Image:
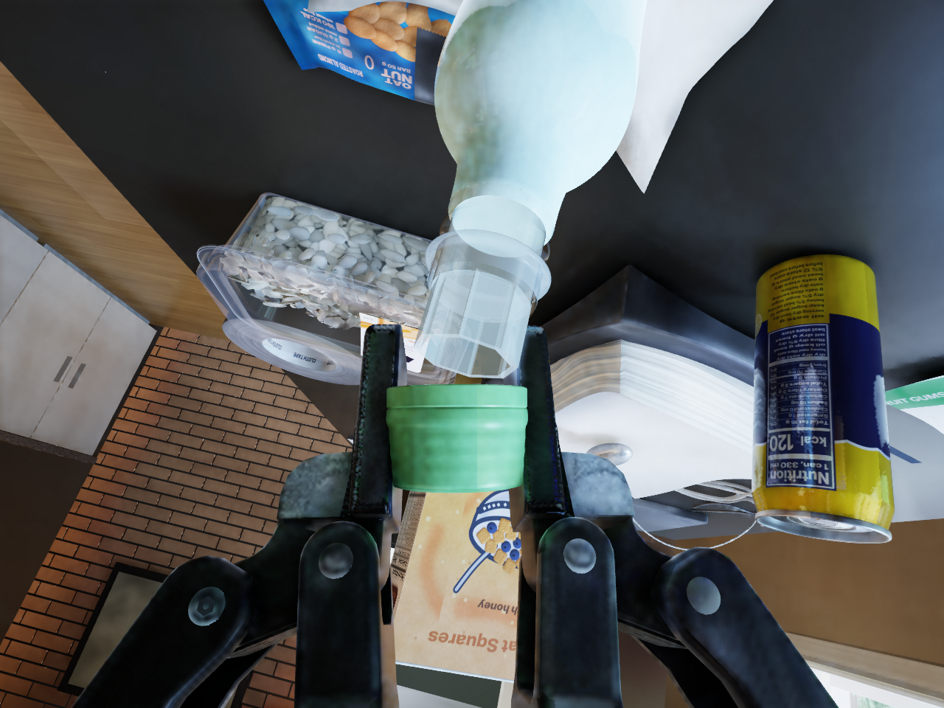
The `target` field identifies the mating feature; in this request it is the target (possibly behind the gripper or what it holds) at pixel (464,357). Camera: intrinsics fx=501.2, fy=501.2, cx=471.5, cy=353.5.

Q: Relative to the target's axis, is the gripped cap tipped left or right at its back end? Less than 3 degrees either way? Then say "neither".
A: right
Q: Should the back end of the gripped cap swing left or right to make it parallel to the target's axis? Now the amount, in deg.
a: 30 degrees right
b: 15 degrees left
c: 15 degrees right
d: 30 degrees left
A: b
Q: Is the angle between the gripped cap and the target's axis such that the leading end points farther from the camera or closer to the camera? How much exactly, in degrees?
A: 14 degrees closer
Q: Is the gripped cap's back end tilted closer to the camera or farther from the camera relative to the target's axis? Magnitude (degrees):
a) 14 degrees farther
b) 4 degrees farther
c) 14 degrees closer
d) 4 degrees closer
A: a
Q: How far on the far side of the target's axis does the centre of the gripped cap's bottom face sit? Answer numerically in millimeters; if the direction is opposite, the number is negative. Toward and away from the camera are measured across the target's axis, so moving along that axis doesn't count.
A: -0.6
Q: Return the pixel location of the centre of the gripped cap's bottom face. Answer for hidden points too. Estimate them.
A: (457, 388)
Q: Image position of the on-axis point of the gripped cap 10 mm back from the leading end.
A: (457, 442)
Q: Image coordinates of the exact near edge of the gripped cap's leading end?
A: (463, 383)
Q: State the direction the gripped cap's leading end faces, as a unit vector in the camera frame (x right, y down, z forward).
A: [-0.01, -0.99, 0.13]
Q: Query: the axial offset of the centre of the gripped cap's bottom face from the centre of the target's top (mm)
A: 6.6
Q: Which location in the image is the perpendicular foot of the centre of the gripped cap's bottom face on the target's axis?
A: (456, 389)
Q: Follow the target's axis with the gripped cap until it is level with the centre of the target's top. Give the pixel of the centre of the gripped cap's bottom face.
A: (465, 356)
